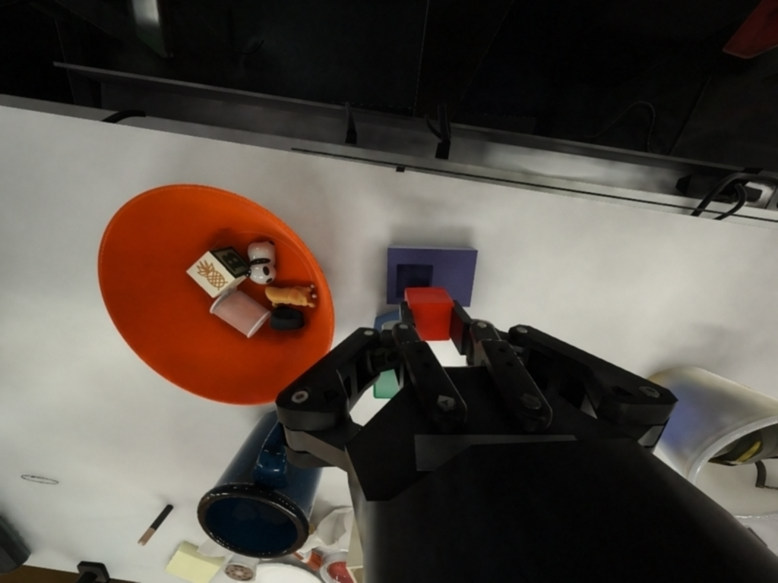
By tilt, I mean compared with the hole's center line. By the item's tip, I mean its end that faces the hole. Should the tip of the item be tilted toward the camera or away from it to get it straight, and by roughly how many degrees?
Away from the camera, 4°
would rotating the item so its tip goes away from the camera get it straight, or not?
yes
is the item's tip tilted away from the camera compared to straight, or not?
no
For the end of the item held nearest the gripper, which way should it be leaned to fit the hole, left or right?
left
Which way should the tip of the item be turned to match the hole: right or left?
Right
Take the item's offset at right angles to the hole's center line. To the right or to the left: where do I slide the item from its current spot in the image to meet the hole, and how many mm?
To the left, 4 mm
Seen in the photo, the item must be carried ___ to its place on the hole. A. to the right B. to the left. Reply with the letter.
B
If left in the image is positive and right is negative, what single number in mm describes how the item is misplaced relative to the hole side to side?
-4 mm
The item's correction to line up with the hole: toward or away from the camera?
Toward
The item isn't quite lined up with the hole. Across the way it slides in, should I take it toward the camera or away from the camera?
toward
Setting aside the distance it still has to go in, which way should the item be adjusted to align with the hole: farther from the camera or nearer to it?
Nearer
